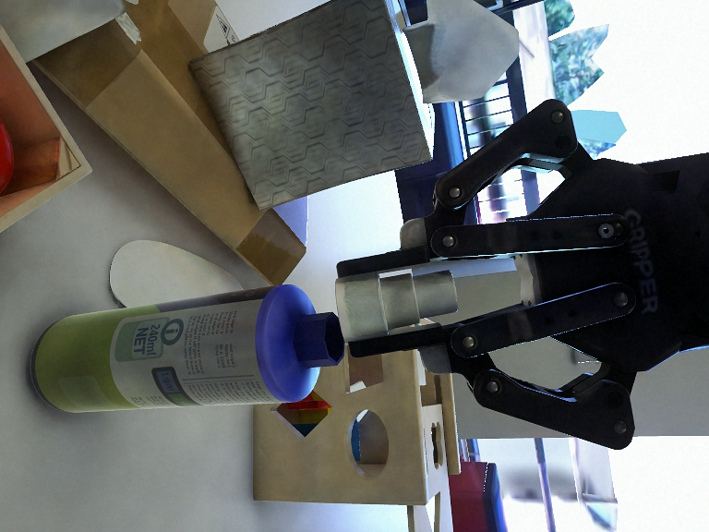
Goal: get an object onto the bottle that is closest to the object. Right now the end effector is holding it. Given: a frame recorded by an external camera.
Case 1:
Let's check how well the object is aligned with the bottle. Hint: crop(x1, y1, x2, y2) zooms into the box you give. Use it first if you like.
crop(260, 200, 490, 430)
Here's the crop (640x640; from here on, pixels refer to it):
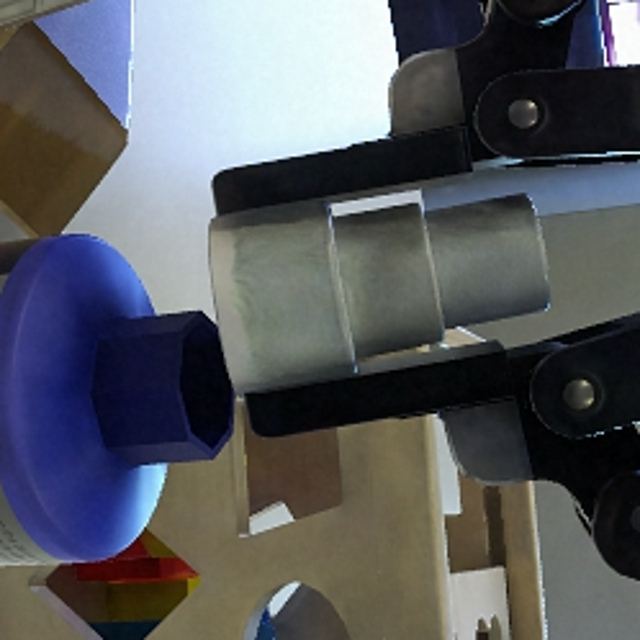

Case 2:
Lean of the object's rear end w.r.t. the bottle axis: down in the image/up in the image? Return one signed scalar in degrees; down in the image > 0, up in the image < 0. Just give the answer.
-3

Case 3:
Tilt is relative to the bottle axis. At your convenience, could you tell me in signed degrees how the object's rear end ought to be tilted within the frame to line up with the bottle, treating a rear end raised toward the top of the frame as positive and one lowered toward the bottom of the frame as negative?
-3°

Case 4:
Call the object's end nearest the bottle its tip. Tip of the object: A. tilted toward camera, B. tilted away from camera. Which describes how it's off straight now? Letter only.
A

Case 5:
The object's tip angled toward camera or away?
toward

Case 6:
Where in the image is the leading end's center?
x=225, y=308

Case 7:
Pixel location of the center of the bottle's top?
x=207, y=384

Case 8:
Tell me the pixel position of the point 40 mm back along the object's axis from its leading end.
x=493, y=263

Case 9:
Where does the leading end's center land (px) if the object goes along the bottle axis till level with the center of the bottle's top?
x=194, y=312
